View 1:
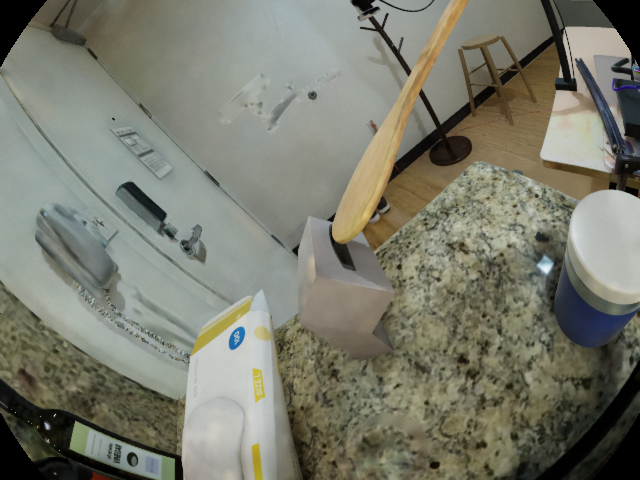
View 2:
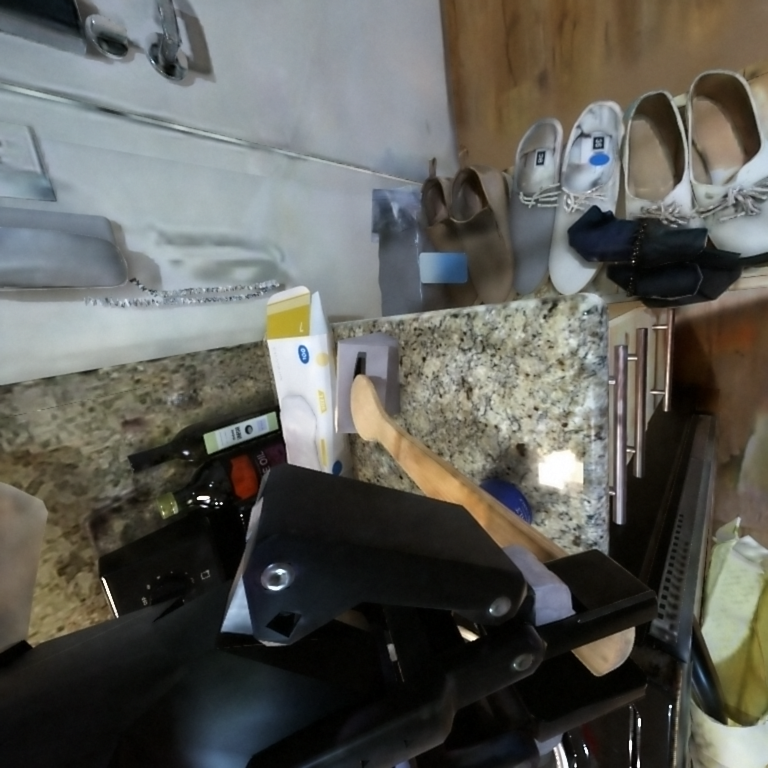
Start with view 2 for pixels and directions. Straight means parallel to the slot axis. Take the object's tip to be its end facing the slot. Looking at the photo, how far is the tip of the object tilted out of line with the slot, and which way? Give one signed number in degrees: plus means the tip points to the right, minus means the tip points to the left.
-8.9°

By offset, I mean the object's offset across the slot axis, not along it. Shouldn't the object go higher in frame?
Yes

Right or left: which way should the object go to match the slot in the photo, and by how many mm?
Right, 8.0 mm

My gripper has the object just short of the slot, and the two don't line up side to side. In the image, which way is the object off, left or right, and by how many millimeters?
Left, 8.0 mm
